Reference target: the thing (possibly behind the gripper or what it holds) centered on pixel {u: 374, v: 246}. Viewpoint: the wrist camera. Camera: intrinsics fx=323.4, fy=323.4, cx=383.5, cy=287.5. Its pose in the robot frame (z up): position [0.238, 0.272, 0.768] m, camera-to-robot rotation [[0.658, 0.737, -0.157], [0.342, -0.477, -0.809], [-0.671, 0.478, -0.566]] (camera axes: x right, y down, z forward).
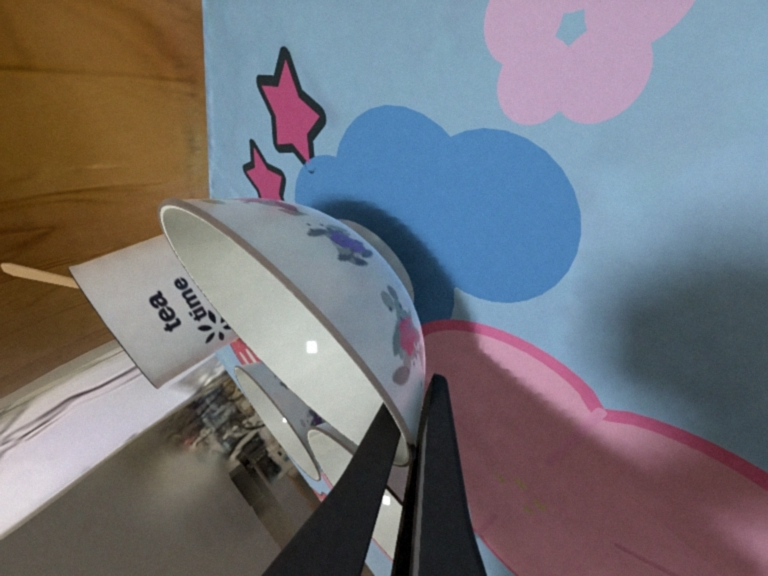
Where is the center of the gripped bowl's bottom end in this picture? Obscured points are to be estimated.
(364, 271)
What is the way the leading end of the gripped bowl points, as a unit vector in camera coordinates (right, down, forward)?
[0.62, -0.61, 0.50]
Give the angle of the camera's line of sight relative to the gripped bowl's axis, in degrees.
61
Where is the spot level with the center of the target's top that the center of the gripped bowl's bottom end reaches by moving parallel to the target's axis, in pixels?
(377, 263)
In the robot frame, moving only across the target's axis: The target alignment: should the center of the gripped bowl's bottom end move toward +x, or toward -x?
-x
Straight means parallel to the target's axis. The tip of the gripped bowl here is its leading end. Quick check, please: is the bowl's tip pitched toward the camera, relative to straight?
Yes
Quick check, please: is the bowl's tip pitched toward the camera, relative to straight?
Yes
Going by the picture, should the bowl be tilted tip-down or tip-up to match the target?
tip-down
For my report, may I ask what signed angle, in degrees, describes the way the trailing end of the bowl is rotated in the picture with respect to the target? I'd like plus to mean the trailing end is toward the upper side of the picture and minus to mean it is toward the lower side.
-9°
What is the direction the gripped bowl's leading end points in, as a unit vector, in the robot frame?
[-0.12, 0.10, -0.99]
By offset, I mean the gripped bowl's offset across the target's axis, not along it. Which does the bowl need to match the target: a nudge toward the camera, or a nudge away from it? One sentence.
It needs a nudge toward the camera.
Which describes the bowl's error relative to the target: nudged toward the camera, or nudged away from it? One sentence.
It's nudged away from the camera.
